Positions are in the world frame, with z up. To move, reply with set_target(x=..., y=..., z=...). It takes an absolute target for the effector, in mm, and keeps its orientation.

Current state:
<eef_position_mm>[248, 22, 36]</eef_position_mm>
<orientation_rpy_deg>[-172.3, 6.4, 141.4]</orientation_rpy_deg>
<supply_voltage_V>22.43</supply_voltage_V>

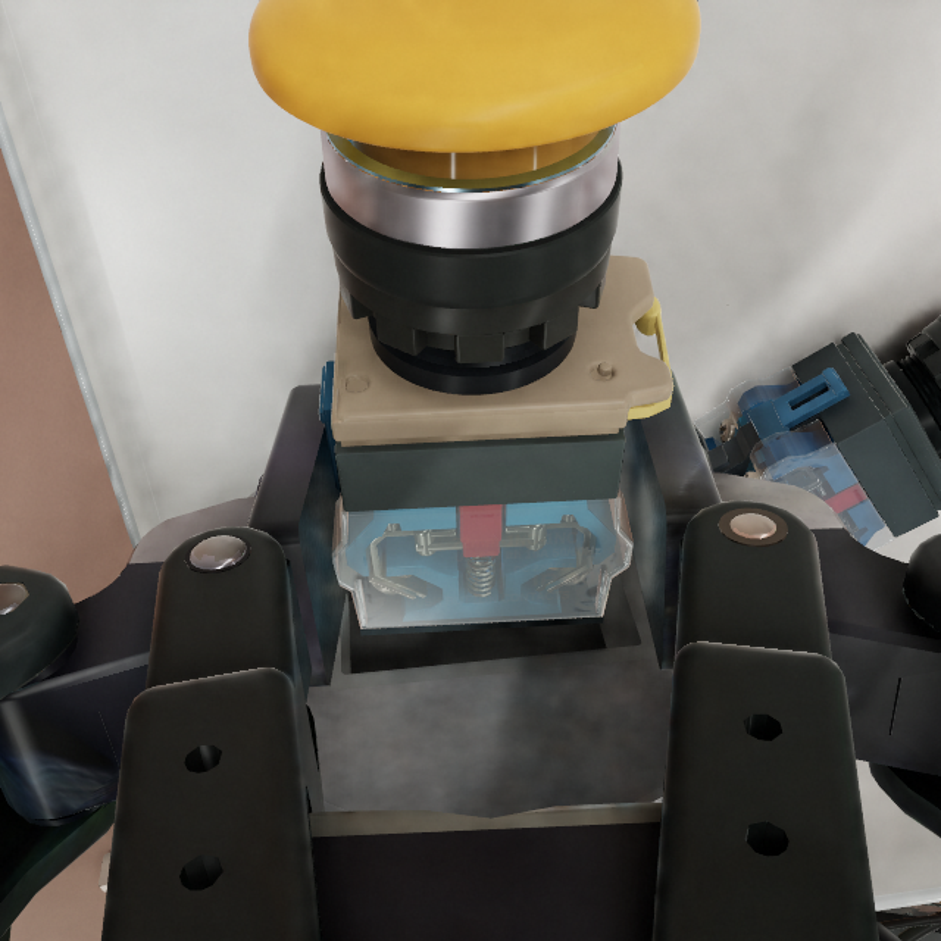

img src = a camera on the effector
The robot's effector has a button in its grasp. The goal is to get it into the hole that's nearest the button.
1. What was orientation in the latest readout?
[-172.3, 6.4, 141.4]
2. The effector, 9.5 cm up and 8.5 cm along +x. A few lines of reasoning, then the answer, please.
Now at [248, 22, 36]
Move by [85, 0, 95]
x: 248 + 85 = 333
y: 22 + 0 = 22
z: 36 + 95 = 131
Answer: set_target(x=333, y=22, z=131)
